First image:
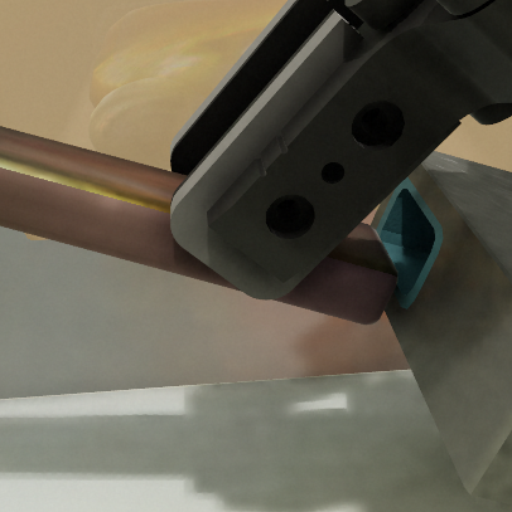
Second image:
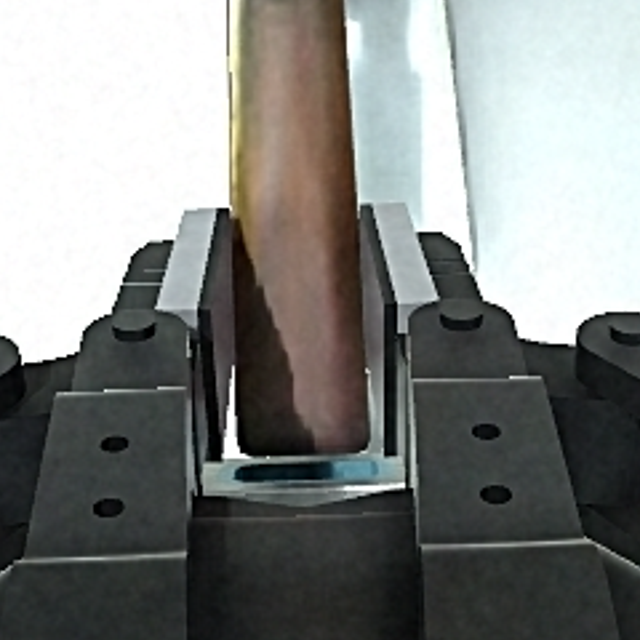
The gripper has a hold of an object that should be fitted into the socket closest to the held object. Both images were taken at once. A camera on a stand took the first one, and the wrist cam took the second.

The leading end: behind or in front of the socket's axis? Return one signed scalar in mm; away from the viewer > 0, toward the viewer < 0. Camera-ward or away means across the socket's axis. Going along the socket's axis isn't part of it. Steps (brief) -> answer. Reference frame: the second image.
The second image: leading end at [304, 452], socket at [306, 471]
The first image: leading end at [378, 276], socket at [404, 239]
Let g be the gap along the axis, d the offset away from the second image's camera, and s the offset to the right in the second image
s ≈ -0.1 mm
In the second image it looks 3.0 mm out along the axis: 0.97 g + 0.22 d = 3.0
In the first image it looks 7.0 mm across the axis (down is positive): 0.95 d - 0.33 s = 7.0
Solving: g = 1.4 mm, d = 7.3 mm
Answer: 7.3

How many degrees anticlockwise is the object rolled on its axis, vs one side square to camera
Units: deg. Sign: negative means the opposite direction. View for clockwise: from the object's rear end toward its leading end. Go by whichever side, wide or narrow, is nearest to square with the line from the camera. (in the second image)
-1
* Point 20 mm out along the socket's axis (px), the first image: [289, 208]
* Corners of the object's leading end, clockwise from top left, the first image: [378, 225], [406, 277], [379, 331], [355, 274]
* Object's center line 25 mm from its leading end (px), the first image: [237, 237]
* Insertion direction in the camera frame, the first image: [0.97, 0.25, 0.08]
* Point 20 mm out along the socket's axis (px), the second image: [300, 340]
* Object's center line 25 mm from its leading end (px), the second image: [297, 294]
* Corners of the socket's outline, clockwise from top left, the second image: [237, 464], [376, 459], [380, 476], [230, 482]
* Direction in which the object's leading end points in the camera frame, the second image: [0.04, 0.99, -0.13]
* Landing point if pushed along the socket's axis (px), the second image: [304, 460]
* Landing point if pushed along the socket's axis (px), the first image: [386, 278]

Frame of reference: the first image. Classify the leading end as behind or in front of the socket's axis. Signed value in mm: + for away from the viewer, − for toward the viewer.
2.5

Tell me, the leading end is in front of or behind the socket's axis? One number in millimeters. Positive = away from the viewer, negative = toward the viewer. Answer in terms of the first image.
2.5
